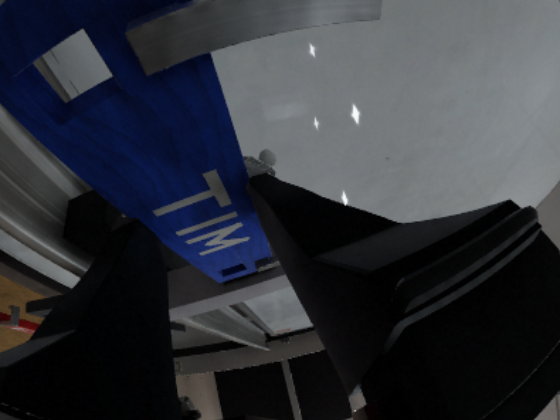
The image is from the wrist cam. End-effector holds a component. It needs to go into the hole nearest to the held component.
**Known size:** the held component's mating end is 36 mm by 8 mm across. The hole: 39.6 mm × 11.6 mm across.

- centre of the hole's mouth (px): (245, 270)
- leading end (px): (244, 268)
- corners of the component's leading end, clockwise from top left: (215, 271), (270, 253), (274, 265), (219, 283)
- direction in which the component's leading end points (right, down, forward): [0.18, 0.41, 0.90]
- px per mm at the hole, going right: 1.4

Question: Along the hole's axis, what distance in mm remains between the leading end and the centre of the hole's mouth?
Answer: Hard to tell at this size: about 7 to 26 mm. A closer look would help.
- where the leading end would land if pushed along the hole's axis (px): (250, 276)

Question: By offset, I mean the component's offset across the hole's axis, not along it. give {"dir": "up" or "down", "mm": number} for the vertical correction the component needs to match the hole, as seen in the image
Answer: {"dir": "up", "mm": 4.9}

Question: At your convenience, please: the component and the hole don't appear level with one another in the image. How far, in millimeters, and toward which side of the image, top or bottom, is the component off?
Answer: Toward the bottom, 4.9 mm

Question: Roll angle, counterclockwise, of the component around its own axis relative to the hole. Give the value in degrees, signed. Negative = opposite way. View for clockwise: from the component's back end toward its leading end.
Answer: 0

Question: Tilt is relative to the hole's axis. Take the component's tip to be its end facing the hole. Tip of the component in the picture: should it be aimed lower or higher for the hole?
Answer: lower

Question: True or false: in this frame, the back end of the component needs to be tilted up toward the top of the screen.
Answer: True

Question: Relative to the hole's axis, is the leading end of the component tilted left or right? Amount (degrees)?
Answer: left, 2°
